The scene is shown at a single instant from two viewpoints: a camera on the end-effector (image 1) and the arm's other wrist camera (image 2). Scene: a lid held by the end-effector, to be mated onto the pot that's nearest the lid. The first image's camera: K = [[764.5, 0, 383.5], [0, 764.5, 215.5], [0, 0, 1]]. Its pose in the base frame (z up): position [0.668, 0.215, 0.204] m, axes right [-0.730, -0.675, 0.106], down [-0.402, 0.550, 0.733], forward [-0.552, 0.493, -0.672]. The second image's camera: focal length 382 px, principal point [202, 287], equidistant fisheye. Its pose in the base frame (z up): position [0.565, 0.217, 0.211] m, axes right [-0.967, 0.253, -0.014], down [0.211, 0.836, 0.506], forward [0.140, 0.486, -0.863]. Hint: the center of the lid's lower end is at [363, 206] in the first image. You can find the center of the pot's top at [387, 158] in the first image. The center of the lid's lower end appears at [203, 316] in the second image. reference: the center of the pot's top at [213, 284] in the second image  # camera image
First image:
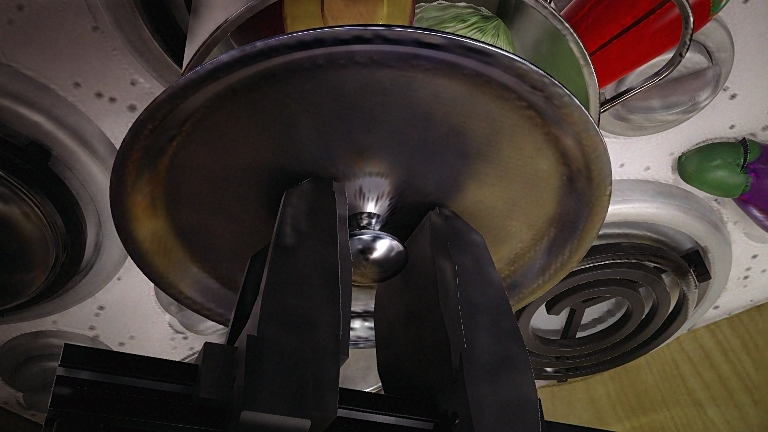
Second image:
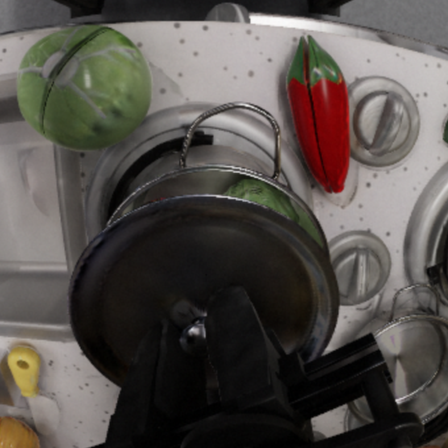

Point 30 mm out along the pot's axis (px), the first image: [404, 265]
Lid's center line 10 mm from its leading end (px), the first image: [365, 245]
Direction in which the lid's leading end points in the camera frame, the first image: [-0.05, -0.77, 0.63]
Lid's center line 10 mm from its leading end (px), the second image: [203, 335]
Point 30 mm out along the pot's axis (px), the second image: [214, 332]
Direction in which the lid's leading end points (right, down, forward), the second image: [0.00, -0.57, 0.82]
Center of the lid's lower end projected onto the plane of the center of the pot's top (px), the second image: [204, 296]
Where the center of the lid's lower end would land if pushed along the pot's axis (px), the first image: [358, 159]
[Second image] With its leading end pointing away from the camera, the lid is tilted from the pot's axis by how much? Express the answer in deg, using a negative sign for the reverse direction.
-4
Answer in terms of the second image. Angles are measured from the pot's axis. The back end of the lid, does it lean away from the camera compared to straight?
Yes
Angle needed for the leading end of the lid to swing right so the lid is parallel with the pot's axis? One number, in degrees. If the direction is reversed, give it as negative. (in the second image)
1
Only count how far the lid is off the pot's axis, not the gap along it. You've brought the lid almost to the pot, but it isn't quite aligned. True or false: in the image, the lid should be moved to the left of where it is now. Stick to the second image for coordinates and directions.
False
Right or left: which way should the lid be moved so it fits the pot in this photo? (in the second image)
right
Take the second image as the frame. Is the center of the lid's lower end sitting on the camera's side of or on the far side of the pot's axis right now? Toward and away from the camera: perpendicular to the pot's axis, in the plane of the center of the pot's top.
Far side
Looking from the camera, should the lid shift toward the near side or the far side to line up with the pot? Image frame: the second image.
Near side
